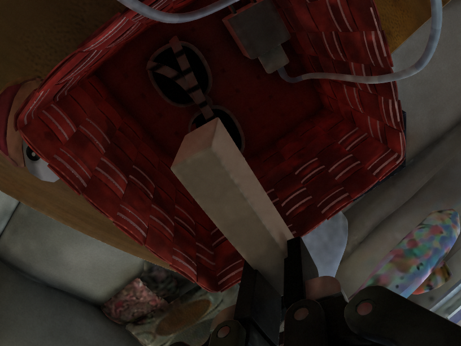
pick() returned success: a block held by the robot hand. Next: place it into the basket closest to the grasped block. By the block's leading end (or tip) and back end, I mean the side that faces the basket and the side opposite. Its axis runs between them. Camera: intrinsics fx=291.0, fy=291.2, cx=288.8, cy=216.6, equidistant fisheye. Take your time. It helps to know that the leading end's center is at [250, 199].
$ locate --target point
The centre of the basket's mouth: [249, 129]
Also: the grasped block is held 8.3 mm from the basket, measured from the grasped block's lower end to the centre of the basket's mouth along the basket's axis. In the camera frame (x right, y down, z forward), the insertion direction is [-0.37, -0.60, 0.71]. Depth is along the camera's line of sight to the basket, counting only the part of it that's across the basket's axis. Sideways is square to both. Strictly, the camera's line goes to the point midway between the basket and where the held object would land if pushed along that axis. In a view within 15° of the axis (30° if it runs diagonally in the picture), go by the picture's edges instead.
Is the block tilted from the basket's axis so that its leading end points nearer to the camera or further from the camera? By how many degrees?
6° further

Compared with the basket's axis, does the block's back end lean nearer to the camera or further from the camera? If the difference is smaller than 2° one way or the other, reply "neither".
Nearer

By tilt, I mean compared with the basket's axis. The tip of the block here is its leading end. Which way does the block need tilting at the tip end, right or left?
Left

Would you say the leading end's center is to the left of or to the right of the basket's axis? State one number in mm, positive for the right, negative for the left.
-13.8

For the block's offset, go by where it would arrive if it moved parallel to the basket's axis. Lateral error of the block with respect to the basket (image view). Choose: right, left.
Left

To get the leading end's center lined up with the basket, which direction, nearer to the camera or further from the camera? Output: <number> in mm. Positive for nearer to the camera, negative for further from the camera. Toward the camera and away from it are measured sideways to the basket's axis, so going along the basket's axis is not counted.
23.9
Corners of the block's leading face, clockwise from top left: [184, 135], [218, 116], [300, 246], [273, 257]
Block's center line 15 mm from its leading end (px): [250, 222]
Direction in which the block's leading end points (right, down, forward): [-0.12, -0.63, 0.76]
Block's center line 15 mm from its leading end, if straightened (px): [260, 220]
